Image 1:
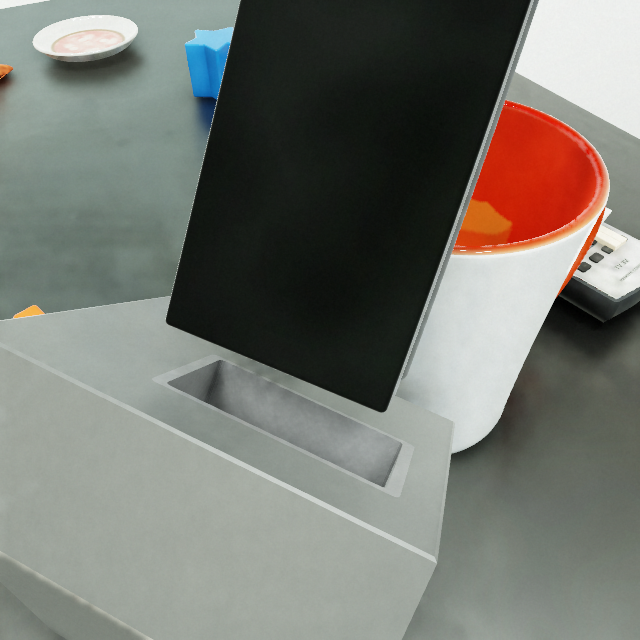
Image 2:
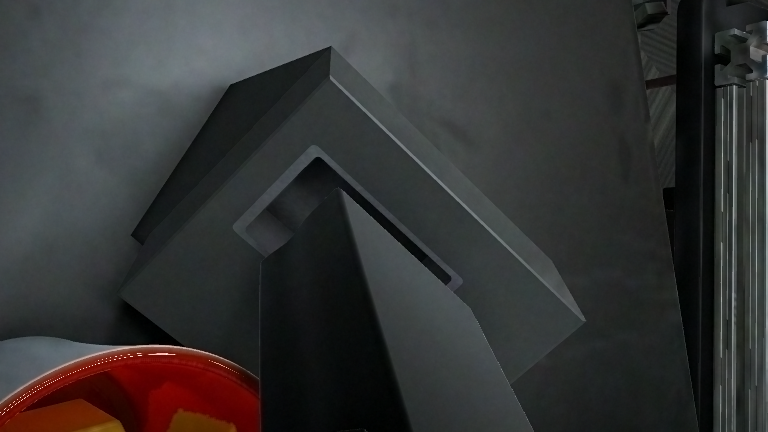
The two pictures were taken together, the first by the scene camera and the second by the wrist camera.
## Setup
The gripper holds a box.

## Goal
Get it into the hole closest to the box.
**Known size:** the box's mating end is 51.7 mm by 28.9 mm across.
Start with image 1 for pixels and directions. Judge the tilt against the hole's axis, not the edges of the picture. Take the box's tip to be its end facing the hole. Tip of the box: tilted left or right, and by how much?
Right by 4°

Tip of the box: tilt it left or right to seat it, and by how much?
Left by 4°

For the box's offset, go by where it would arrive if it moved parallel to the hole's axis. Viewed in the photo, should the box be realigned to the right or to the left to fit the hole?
Right

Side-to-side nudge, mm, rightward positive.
5.3 mm

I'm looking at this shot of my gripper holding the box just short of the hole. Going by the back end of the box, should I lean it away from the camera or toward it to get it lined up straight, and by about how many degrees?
Away from the camera, 4°

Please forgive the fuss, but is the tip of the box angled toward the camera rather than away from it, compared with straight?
No
